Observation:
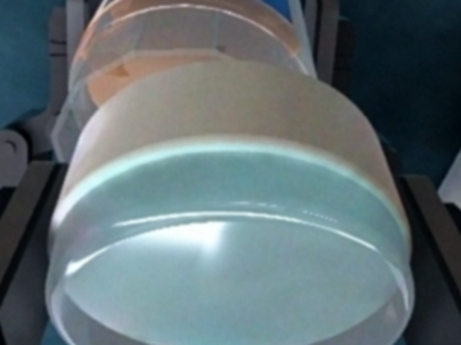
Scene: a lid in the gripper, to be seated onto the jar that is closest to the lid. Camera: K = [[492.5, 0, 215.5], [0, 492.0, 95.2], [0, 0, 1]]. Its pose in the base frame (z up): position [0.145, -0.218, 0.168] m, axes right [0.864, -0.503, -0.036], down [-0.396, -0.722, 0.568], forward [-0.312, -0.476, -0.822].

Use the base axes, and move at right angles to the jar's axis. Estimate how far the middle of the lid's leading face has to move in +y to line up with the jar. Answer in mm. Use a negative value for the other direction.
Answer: 7.1
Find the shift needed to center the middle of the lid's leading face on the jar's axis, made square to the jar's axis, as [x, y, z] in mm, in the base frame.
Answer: [-6.9, 7.1, 0.0]
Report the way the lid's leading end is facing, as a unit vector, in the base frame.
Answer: [0.01, 0.06, -1.00]
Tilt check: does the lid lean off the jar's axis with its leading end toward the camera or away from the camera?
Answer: Toward
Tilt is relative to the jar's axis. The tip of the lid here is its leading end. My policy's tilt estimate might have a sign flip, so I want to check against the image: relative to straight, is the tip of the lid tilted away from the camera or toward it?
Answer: The tip is tilted toward the camera.
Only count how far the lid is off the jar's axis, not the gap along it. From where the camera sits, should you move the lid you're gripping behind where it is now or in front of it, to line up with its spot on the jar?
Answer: In front
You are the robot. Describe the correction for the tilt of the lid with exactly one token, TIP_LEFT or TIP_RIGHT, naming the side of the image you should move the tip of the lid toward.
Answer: TIP_RIGHT
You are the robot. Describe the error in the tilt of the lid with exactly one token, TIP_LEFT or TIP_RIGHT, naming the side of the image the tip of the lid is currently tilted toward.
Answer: TIP_LEFT
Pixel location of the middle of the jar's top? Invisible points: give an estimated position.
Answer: x=186, y=163
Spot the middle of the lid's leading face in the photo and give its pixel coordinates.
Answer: x=227, y=185
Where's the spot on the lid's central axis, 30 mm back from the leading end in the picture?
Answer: x=228, y=314
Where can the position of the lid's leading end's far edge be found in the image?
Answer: x=217, y=271
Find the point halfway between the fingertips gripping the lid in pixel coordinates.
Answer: x=227, y=199
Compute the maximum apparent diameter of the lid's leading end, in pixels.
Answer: 308 px
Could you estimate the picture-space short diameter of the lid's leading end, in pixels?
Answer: 212 px
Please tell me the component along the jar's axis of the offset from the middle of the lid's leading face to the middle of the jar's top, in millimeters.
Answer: 4.1 mm
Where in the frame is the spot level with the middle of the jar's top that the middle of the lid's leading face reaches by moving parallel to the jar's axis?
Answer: x=227, y=172
